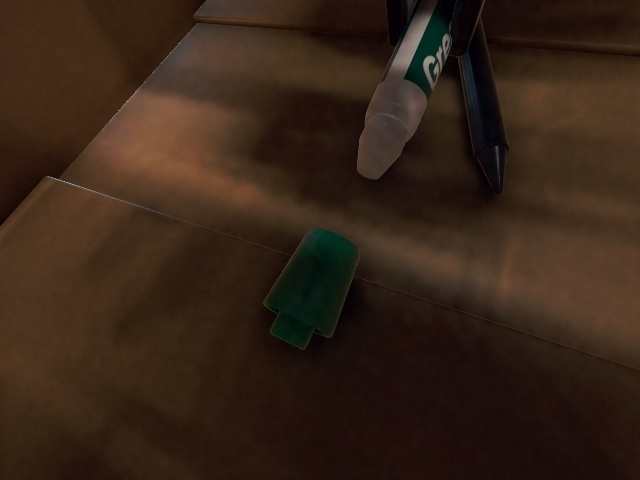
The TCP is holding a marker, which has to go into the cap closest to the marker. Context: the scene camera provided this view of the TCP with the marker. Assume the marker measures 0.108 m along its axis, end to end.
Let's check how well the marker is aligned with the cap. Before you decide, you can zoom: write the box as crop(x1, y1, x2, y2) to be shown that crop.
crop(200, 10, 510, 320)
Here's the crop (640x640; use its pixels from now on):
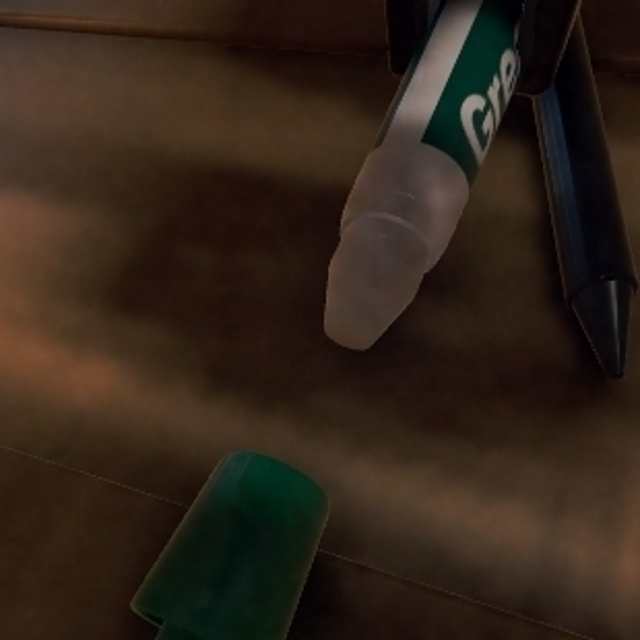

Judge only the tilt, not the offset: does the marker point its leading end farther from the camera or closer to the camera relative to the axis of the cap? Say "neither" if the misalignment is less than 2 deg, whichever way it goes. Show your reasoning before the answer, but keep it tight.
Leading end at [347, 336]
50 mm back along its center line: [459, 80]
If it were straight, that would be at [443, 136]
The difference has a component of 61.9 px closer to the camera
At about 5.75 px/mm, that's 61.9 / 5.75 = 10.8 mm
Its back end leans asin(10.8 / 50) = 12° that way, so its leading end points farther from the camera
So: farther

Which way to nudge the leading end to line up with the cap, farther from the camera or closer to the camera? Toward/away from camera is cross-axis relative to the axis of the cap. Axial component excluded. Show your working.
Leading end at [347, 336], cap at [275, 484]
Gap along the axis ≈ 28.7 mm
Pushed straight in, it lands at [272, 490]
Its miss has a component of 6.9 px farther from the camera
Scale that way ≈ 2.56 px/mm
Offset = 6.9 / 2.56 = 2.7 mm
So: closer

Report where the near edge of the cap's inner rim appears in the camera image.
[285, 464]

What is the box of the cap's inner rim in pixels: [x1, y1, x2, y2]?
[227, 453, 326, 511]

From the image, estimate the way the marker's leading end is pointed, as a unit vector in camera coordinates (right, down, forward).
[-0.41, 0.90, -0.14]

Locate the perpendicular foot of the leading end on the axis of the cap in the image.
[352, 326]
